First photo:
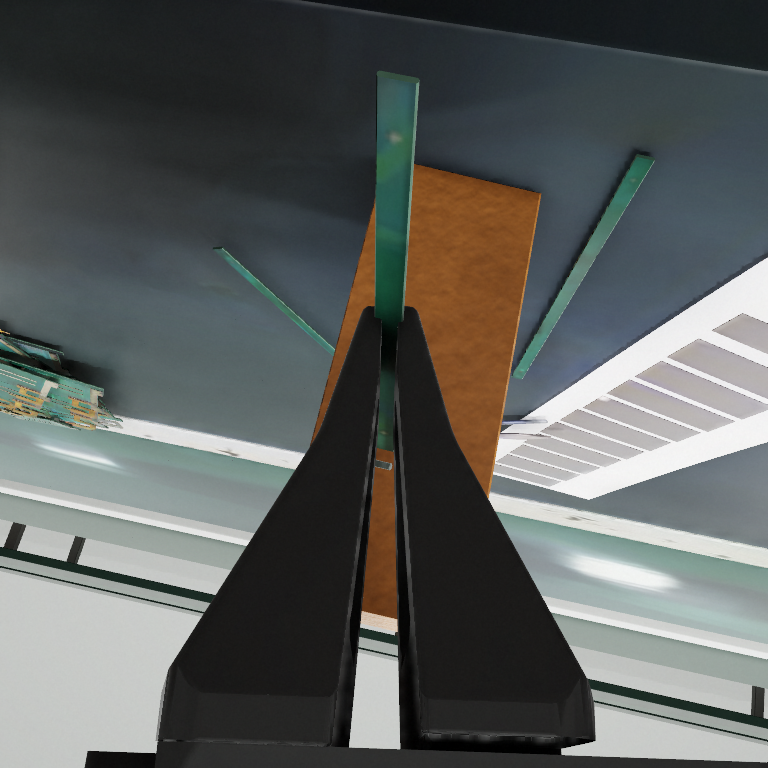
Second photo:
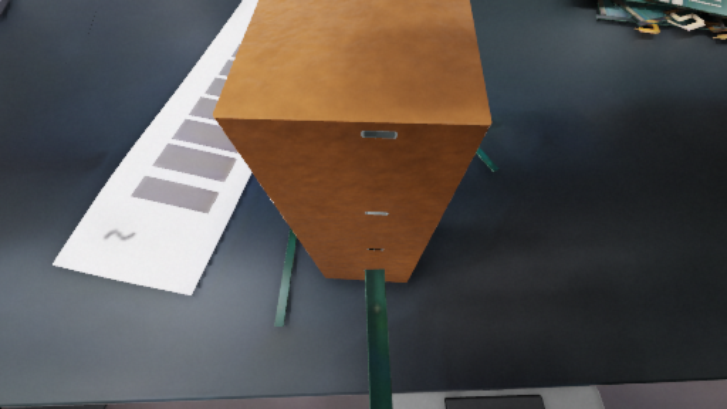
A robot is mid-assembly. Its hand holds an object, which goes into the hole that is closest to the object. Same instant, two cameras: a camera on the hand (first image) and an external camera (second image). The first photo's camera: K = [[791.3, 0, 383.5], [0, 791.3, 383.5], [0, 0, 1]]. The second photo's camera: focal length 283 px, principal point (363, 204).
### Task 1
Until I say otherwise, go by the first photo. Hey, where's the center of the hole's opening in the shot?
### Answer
(379, 464)
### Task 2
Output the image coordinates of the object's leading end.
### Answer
(384, 447)
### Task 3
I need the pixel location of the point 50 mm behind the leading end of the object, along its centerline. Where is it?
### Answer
(388, 338)
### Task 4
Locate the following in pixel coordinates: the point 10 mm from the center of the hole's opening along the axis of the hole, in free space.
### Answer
(382, 454)
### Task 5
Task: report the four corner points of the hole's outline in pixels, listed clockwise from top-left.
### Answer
(369, 458), (391, 463), (389, 469), (367, 464)
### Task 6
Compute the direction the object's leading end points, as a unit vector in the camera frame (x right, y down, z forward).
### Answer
[-0.01, 0.47, 0.88]
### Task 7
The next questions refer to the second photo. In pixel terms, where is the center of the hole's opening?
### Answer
(376, 213)
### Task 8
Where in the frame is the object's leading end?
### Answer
(374, 269)
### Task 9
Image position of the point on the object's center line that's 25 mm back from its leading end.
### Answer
(379, 380)
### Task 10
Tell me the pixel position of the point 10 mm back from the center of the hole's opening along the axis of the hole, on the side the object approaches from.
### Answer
(375, 247)
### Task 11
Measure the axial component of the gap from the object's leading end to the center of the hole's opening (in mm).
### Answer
16.1 mm
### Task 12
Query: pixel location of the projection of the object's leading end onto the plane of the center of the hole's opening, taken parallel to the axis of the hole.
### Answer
(377, 213)
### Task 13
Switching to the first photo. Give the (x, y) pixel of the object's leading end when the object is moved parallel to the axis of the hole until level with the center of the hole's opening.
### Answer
(379, 464)
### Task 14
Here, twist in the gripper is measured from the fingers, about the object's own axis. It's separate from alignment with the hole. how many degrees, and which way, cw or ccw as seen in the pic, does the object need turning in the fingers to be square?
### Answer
13° ccw
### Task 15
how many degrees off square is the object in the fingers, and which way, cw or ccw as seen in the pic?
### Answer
13° cw
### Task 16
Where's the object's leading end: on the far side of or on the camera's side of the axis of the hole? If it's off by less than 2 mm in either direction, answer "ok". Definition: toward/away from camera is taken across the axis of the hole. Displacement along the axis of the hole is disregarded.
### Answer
ok
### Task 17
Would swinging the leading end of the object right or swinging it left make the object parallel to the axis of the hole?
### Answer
Left
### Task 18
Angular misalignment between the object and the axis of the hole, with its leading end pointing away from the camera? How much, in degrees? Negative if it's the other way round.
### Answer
-7
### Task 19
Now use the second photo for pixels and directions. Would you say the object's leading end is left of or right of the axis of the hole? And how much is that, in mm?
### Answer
Right, 0.1 mm
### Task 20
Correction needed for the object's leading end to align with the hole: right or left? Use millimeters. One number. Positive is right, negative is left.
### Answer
-0.1
